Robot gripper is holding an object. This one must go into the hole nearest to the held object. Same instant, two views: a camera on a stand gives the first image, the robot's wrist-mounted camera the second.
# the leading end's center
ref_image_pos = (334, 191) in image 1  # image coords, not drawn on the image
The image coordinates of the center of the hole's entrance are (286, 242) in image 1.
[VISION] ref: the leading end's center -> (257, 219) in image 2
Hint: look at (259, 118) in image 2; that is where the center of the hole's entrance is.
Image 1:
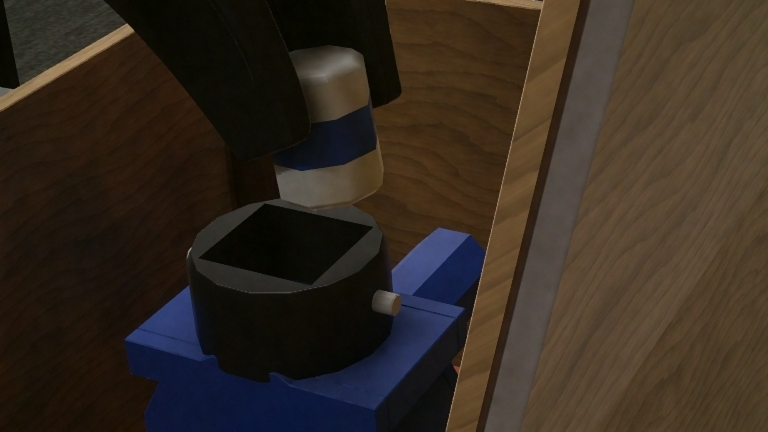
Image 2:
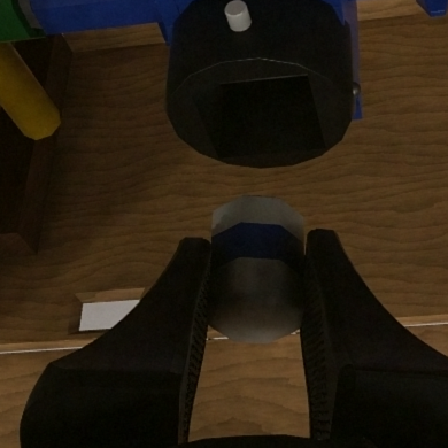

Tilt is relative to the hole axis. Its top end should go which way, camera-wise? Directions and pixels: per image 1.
Toward the camera.

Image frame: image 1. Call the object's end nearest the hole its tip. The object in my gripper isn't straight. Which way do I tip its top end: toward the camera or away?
Toward the camera.

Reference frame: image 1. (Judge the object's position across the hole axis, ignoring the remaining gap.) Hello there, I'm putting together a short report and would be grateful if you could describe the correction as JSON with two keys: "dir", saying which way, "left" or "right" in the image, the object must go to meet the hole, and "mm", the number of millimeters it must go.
{"dir": "left", "mm": 12}

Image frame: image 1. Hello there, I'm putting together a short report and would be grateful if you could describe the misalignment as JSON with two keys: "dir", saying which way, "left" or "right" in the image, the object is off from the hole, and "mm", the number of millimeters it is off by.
{"dir": "right", "mm": 12}

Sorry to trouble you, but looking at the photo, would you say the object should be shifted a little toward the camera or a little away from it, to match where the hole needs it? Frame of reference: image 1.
away

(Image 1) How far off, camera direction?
12 mm too close to the camera.

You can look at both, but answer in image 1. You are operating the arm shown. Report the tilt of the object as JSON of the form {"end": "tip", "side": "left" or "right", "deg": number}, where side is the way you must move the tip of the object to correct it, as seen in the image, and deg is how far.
{"end": "tip", "side": "left", "deg": 6}

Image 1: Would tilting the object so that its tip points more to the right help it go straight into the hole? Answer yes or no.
no
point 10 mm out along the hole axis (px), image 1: (282, 204)
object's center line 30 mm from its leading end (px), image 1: (308, 60)
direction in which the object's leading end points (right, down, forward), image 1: [0.17, 0.91, 0.38]
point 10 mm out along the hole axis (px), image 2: (258, 152)
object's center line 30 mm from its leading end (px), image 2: (254, 322)
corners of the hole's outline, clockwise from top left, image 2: (186, 85), (307, 73), (326, 148), (218, 158)
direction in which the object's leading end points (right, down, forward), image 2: [-0.02, -0.77, 0.64]
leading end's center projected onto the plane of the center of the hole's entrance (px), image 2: (259, 157)
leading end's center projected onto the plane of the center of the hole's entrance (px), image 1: (341, 264)
